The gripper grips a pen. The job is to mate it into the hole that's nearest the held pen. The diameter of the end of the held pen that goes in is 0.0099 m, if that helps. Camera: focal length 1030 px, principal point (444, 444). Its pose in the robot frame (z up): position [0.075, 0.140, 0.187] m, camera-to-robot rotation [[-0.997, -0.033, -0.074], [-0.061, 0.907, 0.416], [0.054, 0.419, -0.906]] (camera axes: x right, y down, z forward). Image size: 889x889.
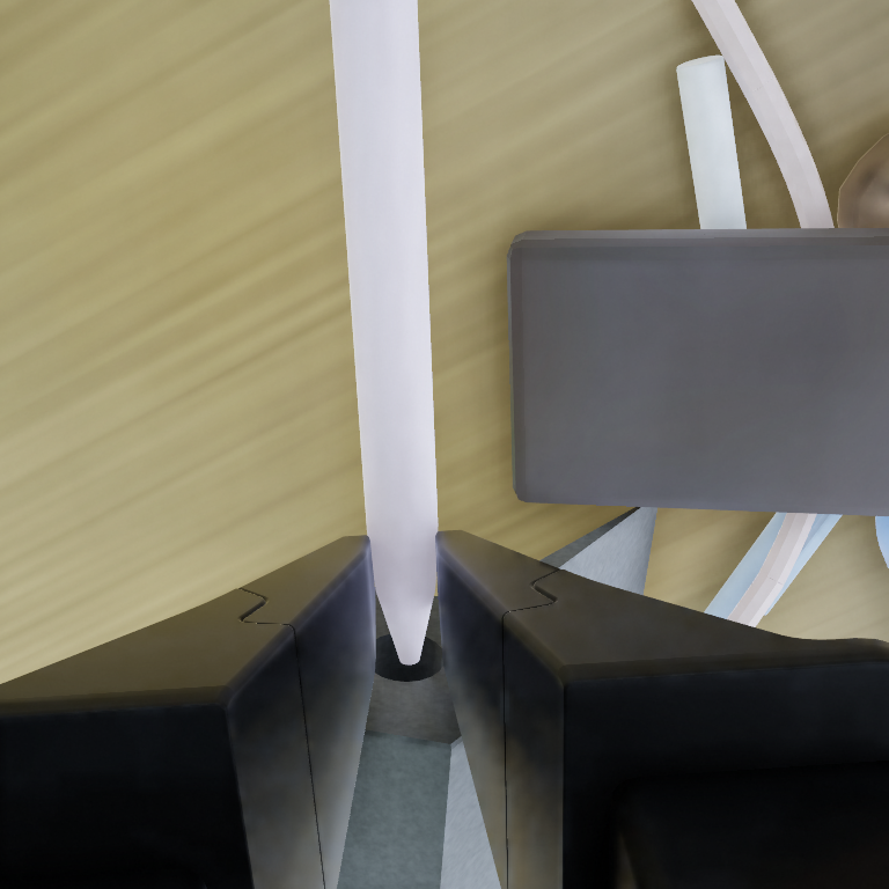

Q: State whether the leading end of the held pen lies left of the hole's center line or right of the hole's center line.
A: Right
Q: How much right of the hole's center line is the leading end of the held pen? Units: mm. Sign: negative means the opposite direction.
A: 1
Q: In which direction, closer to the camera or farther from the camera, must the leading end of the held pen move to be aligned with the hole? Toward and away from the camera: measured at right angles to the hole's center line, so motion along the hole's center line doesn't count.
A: Farther
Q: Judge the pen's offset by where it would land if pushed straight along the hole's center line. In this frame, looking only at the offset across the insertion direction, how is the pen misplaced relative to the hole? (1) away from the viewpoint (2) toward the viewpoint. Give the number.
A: 2
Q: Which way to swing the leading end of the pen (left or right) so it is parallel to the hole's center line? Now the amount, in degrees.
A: Left, 5°
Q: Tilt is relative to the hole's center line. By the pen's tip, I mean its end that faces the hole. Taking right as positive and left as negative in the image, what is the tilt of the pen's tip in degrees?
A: 5°
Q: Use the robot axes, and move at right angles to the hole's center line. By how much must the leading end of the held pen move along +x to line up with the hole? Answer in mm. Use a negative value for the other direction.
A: 1
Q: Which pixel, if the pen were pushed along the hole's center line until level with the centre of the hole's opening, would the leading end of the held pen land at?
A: (409, 671)
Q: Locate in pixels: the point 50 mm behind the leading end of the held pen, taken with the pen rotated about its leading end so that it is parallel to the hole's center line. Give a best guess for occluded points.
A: (427, 339)
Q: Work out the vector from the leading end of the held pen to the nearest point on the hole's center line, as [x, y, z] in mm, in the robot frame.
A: [0.6, 0.0, -3.7]
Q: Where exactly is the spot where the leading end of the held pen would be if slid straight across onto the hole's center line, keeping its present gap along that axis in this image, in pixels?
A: (405, 644)
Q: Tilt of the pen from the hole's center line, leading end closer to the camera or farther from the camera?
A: Closer
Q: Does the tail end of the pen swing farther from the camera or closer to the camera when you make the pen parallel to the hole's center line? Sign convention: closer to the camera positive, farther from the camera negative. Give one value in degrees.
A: 2
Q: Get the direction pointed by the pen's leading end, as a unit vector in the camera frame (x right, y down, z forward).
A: [0.03, 0.92, 0.39]
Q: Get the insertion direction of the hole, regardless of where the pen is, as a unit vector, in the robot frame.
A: [0.00, 1.00, 0.00]
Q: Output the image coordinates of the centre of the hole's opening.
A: (404, 656)
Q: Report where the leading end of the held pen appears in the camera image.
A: (409, 659)
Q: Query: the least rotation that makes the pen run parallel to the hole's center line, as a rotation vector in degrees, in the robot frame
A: [-2, 0, -5]
